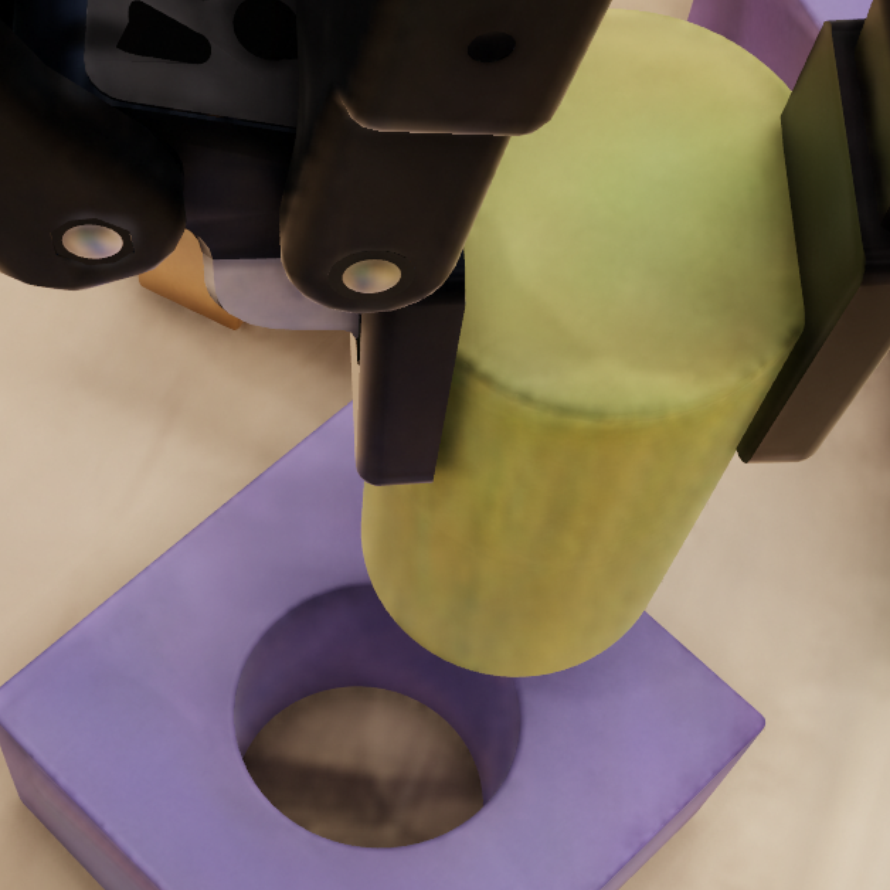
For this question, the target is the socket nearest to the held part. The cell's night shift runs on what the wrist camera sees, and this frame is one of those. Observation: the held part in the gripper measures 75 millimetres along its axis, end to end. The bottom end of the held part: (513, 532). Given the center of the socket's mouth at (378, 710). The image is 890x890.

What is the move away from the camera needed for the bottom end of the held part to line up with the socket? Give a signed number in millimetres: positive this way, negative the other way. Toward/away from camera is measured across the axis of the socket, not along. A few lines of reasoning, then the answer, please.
Lower end at (513, 532), socket at (378, 710)
Gap along the axis ≈ 23.4 mm
Pushed straight in, it lands at (488, 614)
Its miss has a component of 120.4 px further from the camera
Scale that way ≈ 6.65 px/mm
Offset = 120.4 / 6.65 = 18.1 mm
Answer: -18.1
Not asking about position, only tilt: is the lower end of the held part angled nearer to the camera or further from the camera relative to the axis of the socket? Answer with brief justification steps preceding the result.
If it were straight, the held part would be seen about 30° from end-on
It's seen about 22° from end-on
Its back end leans 30 - 22 = 8° nearer to the camera, so its lower end points further from the camera
Answer: further
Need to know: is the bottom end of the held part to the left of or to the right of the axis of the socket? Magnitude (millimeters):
11.3 mm right
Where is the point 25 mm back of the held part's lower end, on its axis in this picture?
(537, 452)
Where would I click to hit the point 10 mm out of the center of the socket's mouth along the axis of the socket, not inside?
(383, 681)
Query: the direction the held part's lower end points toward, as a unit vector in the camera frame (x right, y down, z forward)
[-0.01, 0.23, 0.97]
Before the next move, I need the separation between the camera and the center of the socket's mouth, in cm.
23.1 cm
